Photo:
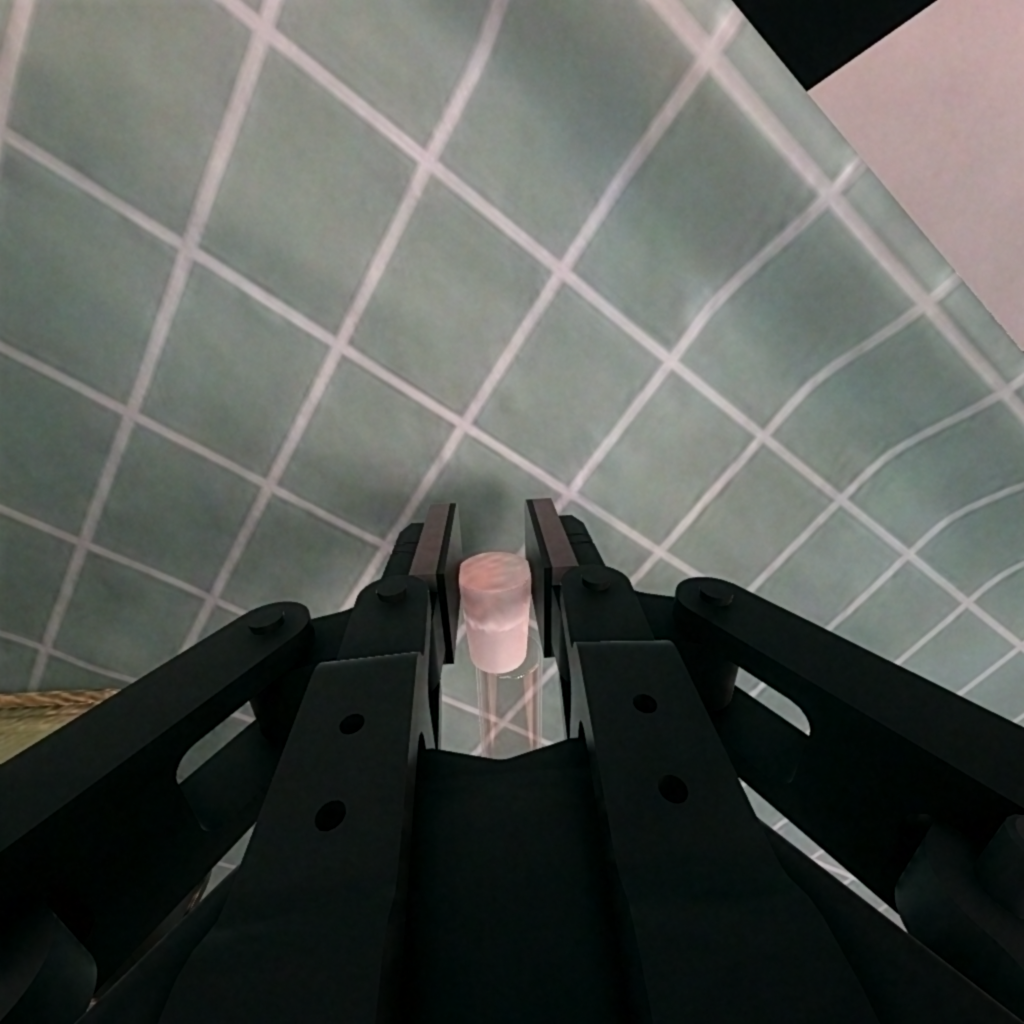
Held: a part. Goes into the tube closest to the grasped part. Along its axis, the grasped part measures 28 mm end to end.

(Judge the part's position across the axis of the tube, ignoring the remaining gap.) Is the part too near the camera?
Yes
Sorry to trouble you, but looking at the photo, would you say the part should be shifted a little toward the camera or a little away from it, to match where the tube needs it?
away
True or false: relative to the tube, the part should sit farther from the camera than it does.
True
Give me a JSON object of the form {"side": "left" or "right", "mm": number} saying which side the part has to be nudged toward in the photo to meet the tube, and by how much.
{"side": "right", "mm": 3}
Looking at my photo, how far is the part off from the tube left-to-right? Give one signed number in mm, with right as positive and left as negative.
-3 mm
